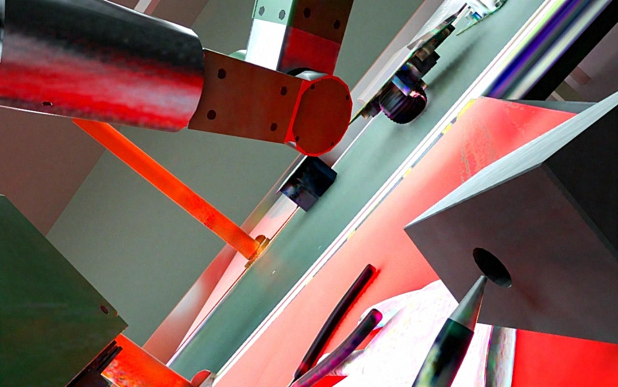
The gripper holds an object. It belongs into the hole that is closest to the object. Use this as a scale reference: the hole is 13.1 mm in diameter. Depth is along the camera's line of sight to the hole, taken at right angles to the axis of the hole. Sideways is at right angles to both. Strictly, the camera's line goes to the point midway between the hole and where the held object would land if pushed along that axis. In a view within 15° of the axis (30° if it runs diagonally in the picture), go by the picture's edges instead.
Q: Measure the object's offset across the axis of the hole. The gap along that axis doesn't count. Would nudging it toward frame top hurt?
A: No

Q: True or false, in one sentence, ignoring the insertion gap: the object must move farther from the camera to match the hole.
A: True, it must move farther from the camera.

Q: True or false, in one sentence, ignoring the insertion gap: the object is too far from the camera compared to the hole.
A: False, it is not too far from the camera.

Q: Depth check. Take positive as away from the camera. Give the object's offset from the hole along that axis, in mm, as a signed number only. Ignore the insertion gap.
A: -1.8

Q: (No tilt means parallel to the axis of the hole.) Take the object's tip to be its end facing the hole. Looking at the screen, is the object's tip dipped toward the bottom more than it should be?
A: No
